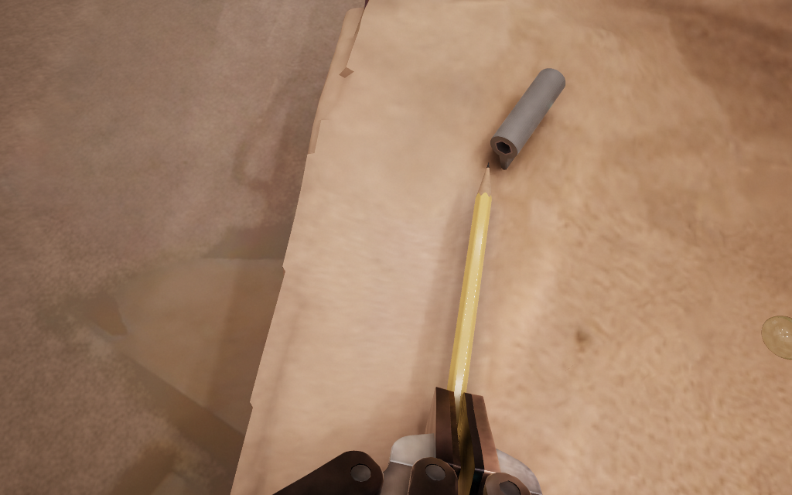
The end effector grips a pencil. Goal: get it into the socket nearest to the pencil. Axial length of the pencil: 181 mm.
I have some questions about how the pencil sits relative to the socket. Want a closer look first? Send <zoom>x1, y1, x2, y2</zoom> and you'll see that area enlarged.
<zoom>410, 100, 550, 240</zoom>
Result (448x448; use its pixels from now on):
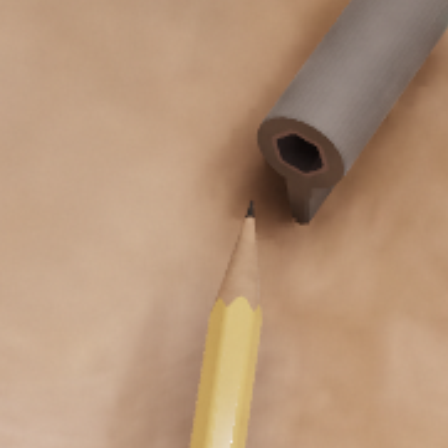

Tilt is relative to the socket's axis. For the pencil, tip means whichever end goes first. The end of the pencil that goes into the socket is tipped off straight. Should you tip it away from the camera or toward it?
toward

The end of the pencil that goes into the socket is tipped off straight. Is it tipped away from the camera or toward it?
away

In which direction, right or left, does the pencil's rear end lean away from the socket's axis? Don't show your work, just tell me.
Right

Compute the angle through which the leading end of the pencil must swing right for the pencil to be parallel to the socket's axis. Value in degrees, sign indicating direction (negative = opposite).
23

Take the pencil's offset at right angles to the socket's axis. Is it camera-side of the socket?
Yes.

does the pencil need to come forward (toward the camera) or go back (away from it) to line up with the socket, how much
back, 4.1 mm
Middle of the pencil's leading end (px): [252, 200]
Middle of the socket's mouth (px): [299, 153]
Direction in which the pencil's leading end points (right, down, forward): [0.21, -0.91, 0.35]
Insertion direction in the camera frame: [0.58, -0.78, 0.22]
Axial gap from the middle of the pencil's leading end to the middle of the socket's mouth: 13.9 mm
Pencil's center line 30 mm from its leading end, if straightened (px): [144, 350]
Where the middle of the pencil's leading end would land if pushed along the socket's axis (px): [299, 134]
